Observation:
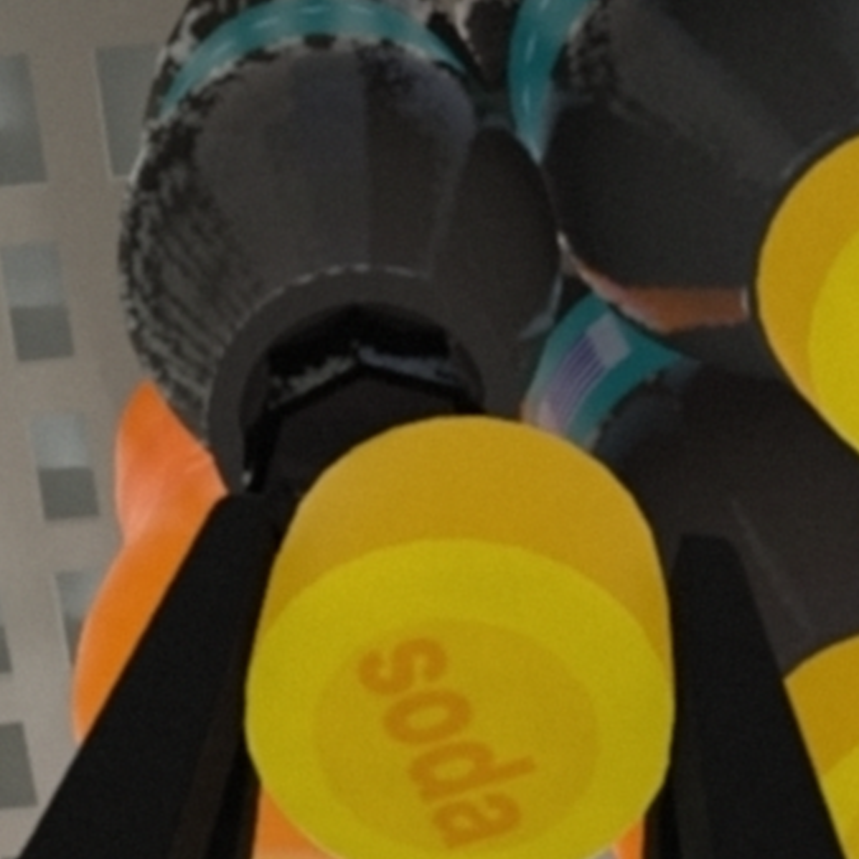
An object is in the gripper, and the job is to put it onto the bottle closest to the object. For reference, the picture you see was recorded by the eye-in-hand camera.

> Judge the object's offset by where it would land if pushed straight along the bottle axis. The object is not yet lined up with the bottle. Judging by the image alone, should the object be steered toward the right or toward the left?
Toward the left
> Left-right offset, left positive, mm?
-6 mm
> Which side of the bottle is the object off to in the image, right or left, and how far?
Right, 6 mm
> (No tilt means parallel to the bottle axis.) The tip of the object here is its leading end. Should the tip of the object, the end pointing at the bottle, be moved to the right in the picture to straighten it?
No
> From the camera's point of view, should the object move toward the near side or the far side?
Toward the far side.
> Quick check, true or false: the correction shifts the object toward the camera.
False
